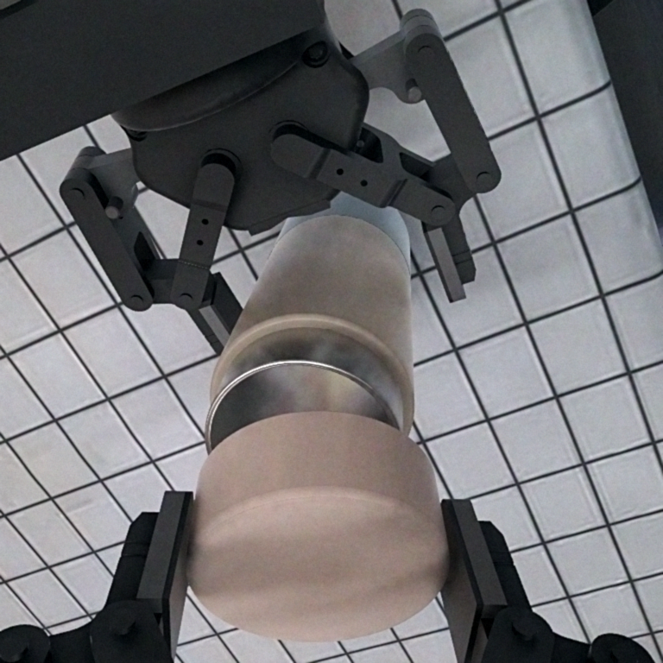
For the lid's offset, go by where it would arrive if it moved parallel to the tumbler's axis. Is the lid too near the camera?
No
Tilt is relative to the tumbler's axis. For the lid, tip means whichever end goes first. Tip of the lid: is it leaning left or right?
Left.
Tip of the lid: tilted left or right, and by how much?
Left by 9°
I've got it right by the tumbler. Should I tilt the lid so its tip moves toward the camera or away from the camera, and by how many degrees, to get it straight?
Tip away from the camera, 11°
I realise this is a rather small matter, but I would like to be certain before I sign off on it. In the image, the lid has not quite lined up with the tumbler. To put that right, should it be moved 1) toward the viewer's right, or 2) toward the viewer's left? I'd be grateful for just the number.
2
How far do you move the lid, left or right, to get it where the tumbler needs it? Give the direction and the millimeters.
6.3 mm left
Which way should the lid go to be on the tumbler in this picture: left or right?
left
